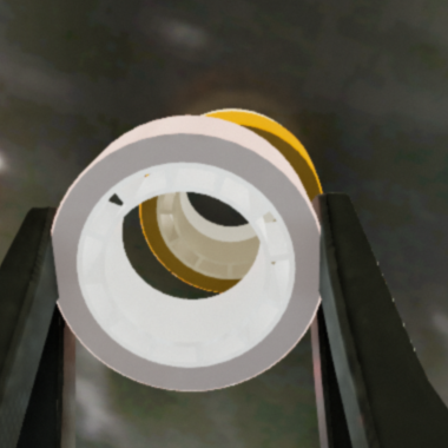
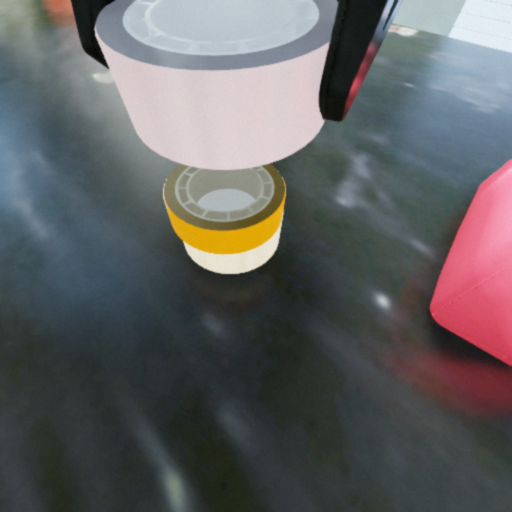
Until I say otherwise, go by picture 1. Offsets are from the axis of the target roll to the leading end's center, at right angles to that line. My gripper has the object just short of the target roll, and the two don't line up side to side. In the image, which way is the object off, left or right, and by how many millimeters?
Left, 7.7 mm
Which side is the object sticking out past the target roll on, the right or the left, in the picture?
left
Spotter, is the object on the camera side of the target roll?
Yes
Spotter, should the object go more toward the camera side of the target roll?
No
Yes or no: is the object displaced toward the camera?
Yes
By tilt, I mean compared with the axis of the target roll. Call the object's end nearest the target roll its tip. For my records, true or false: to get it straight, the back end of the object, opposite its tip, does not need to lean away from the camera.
False
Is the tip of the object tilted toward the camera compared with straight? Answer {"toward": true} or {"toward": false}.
{"toward": false}
